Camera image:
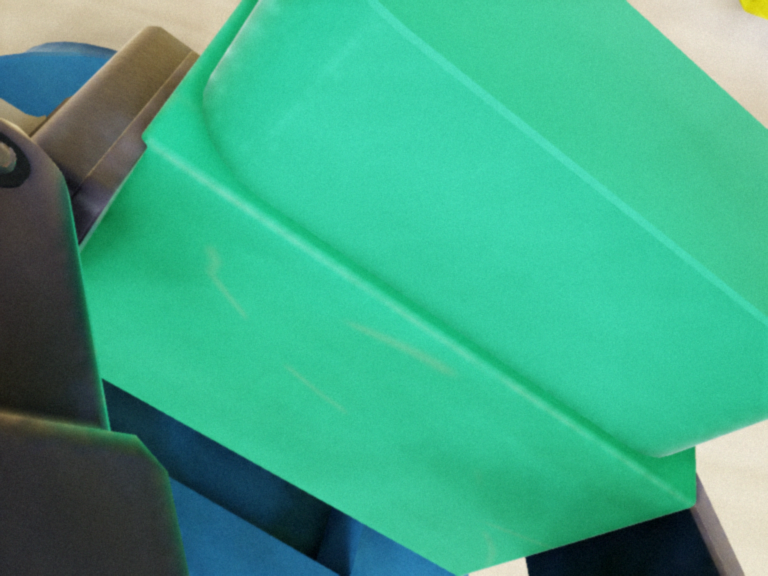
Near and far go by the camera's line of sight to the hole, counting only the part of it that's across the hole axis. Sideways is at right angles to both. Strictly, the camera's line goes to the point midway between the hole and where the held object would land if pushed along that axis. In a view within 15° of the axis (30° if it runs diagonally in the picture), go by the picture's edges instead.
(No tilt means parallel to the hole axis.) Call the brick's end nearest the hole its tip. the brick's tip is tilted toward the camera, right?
no
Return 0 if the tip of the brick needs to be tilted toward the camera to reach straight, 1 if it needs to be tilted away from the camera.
0
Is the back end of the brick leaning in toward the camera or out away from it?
toward
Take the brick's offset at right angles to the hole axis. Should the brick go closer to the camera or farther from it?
Closer
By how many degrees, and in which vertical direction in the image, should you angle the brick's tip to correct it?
4° up
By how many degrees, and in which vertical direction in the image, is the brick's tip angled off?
4° down
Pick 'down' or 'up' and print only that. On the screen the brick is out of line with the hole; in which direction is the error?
down
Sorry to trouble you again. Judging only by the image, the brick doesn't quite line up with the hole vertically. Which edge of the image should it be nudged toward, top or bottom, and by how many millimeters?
Top, 7 mm
